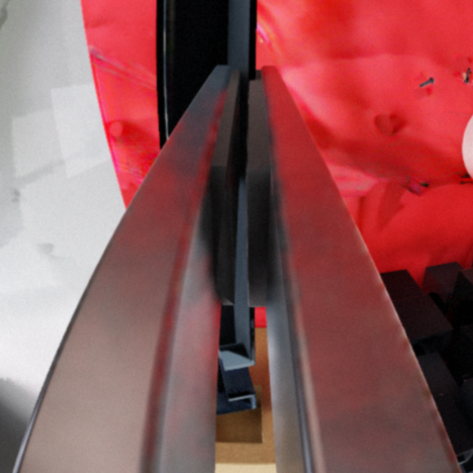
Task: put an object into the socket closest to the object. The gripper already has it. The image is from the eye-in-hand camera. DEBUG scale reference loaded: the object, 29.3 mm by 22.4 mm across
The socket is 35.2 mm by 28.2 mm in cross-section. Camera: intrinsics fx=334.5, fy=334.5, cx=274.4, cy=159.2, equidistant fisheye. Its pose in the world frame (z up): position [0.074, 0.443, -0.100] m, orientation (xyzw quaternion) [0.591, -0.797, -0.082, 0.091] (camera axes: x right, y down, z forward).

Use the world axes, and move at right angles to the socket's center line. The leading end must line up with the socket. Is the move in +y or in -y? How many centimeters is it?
-y, 0.29 cm

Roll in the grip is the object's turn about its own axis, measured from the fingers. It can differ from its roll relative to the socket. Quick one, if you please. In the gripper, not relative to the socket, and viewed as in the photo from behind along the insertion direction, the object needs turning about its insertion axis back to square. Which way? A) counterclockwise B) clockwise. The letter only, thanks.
B

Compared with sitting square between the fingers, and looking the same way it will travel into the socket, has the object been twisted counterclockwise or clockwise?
counterclockwise

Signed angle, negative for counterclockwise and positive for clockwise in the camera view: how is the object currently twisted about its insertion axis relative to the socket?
-15°

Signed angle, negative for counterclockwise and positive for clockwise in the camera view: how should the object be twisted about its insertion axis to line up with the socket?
15°

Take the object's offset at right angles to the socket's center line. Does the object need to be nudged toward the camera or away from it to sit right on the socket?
Toward it

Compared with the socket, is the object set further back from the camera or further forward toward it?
Further back

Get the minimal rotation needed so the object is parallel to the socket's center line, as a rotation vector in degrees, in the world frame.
[1, 4, 0]

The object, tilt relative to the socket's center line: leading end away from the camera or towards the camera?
away

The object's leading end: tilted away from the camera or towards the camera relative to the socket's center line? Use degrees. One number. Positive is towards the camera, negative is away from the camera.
-4

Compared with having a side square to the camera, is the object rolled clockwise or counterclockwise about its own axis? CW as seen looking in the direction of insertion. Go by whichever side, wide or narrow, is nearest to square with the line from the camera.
counterclockwise

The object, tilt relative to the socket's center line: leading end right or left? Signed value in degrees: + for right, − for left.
0

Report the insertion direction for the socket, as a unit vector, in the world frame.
[-0.95, 0.30, 0.00]

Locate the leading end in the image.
(223, 387)

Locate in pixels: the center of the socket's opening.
(231, 412)

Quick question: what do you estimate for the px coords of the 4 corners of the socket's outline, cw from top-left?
(205, 383), (261, 385), (263, 443), (197, 441)

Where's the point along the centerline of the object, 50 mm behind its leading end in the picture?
(214, 314)

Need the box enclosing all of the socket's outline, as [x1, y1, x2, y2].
[197, 383, 263, 443]

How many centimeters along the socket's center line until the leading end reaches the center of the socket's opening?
1.20 cm

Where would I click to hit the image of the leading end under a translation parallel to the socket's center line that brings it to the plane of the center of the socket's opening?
(225, 401)

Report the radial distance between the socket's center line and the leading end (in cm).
0.71 cm
